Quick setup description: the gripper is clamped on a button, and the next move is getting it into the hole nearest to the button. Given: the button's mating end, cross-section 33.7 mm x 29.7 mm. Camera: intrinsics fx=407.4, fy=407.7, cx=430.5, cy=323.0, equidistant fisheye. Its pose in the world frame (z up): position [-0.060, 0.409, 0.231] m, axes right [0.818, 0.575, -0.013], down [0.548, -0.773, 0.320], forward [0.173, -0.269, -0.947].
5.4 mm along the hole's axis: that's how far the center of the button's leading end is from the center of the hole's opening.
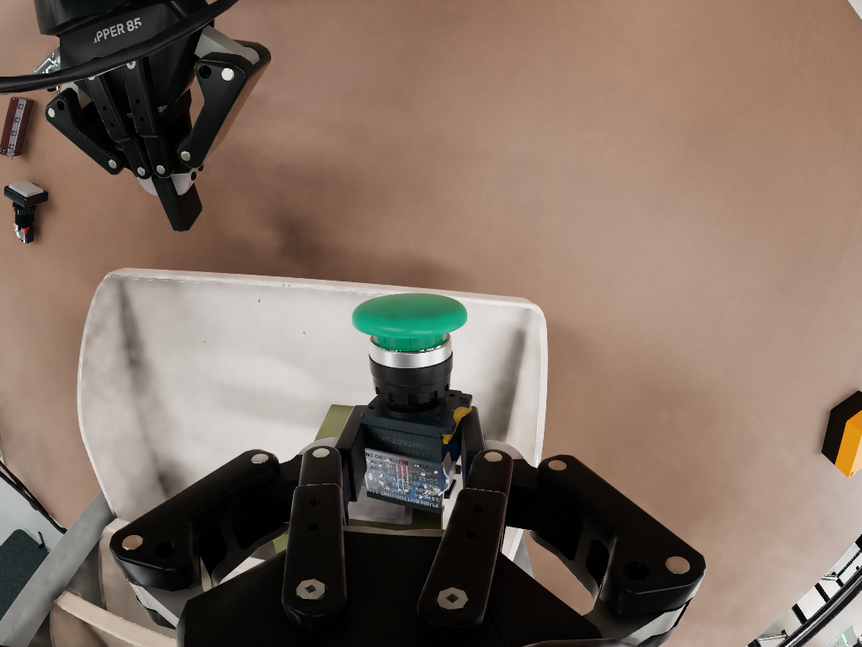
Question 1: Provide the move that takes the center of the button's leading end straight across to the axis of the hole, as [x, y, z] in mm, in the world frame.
[-18.3, -11.0, 0.5]
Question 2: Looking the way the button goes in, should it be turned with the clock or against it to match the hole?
Against it
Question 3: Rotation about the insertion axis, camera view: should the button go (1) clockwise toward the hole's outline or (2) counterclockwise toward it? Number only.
2
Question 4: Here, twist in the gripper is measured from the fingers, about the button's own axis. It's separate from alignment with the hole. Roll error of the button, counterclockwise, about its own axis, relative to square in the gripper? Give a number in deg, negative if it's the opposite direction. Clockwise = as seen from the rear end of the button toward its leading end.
-17
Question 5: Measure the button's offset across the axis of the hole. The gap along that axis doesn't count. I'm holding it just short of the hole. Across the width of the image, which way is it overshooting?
To the right.
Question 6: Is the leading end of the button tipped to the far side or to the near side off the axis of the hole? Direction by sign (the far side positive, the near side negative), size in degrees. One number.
-1
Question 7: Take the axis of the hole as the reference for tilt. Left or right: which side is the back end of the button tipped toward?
Left
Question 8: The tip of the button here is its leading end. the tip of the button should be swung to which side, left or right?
left
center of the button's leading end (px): (416, 484)
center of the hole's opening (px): (366, 489)
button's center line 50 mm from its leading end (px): (411, 378)
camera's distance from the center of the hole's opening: 18.1 cm
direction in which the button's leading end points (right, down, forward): [0.02, 0.95, 0.30]
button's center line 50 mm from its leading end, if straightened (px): (423, 380)
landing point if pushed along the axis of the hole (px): (415, 493)
